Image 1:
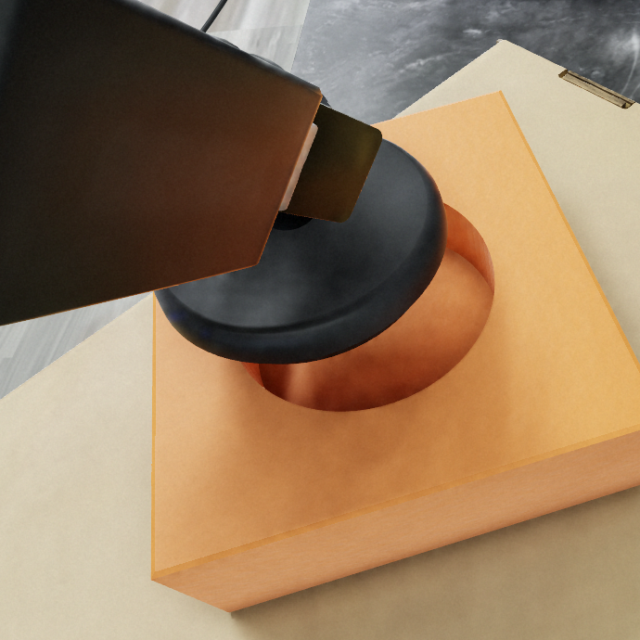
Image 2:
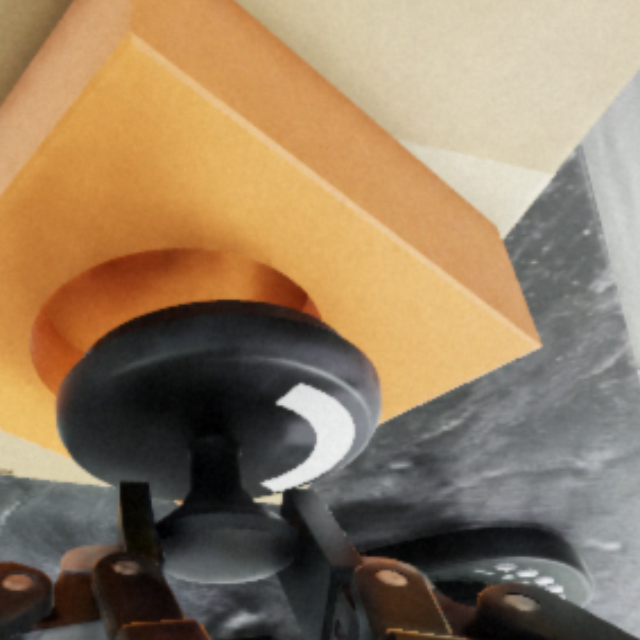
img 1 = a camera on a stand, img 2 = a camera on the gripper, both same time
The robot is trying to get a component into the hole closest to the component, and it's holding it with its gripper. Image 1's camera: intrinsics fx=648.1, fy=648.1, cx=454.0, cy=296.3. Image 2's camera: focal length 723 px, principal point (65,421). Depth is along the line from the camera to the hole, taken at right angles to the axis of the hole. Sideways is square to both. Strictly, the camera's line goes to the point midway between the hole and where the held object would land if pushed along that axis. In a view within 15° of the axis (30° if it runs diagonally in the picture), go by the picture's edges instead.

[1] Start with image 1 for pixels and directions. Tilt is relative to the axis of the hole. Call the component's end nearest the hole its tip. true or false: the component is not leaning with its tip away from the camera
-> true
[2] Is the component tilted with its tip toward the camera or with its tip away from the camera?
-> It's tilted 3° with its tip toward the camera.
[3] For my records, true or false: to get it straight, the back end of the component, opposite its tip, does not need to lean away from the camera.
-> True
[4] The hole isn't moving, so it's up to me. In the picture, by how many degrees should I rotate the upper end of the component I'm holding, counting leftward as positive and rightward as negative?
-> 2°
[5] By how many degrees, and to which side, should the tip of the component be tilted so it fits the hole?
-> 2° to the right
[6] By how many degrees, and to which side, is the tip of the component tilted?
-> 2° to the left
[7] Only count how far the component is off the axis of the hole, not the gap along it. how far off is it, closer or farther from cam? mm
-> farther, 4.6 mm
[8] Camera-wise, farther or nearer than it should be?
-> Farther
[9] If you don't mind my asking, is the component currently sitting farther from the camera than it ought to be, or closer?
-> farther
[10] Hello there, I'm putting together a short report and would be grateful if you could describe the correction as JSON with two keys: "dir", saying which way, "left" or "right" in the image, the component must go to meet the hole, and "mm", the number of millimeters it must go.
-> {"dir": "right", "mm": 9.4}
